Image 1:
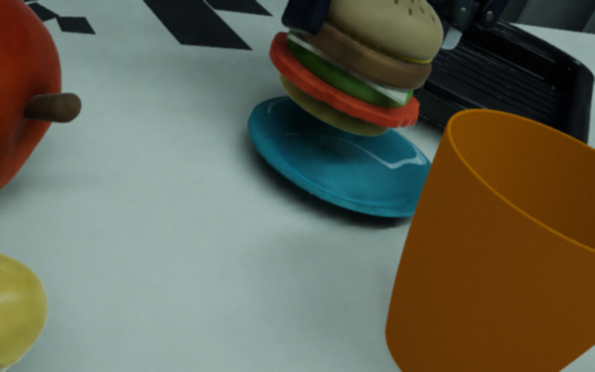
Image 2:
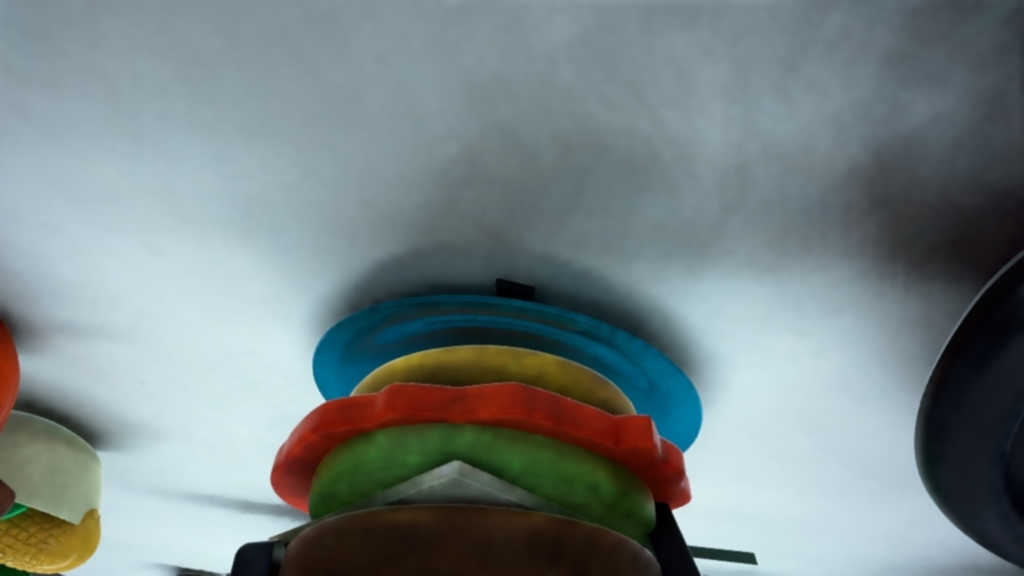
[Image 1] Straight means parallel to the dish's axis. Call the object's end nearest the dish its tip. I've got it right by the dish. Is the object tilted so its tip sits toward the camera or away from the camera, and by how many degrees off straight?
Tip toward the camera, 5°
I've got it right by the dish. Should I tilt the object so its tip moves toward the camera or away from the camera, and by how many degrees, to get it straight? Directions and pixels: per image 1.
Tip away from the camera, 5°
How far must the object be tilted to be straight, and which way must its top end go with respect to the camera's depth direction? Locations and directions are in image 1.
5 degrees, top end toward the camera
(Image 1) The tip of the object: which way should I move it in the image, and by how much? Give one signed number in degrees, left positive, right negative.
-5°
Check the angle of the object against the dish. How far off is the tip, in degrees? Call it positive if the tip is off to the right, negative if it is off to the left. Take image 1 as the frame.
-5°
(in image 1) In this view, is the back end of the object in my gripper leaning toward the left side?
No
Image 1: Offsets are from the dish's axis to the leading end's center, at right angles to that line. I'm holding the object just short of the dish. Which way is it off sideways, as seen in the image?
Left.
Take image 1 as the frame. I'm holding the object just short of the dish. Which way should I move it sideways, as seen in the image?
Right.
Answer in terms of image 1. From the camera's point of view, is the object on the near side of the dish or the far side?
The far side.
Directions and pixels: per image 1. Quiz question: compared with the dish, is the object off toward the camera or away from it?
Away from it
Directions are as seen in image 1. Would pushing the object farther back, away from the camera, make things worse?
Yes
